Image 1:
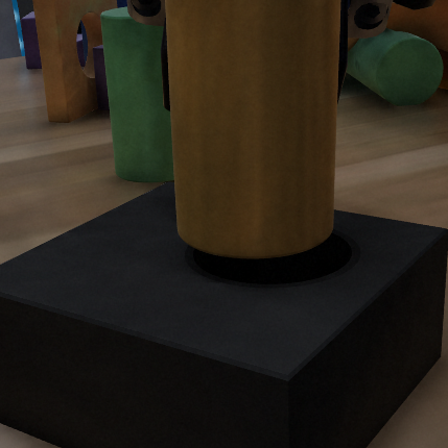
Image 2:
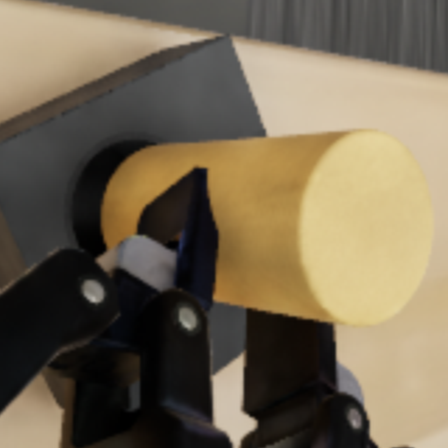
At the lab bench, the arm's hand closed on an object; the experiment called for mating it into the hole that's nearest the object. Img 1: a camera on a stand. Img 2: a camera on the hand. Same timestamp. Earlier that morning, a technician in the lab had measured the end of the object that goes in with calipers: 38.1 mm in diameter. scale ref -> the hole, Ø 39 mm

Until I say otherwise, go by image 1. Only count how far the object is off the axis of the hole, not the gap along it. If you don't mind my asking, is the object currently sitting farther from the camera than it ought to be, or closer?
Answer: closer
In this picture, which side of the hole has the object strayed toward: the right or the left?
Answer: It has strayed toward the left.
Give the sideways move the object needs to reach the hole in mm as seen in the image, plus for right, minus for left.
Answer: +4 mm
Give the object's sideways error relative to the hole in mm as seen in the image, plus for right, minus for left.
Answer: -4 mm
